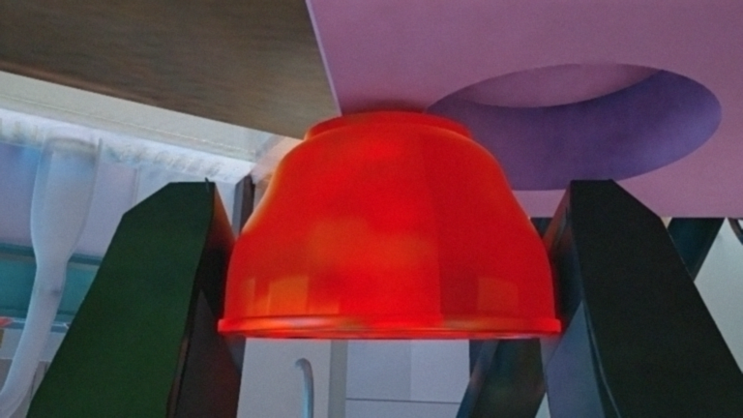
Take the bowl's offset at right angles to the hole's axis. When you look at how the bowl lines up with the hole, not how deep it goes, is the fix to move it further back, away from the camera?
Yes

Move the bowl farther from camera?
Yes

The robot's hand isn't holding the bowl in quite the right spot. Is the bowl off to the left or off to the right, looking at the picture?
It's off to the left.

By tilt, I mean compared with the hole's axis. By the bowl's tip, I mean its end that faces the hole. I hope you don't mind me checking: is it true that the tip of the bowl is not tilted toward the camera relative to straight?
No

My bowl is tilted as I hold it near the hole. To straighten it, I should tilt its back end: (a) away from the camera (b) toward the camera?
b

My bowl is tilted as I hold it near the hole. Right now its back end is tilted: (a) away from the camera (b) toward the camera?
a
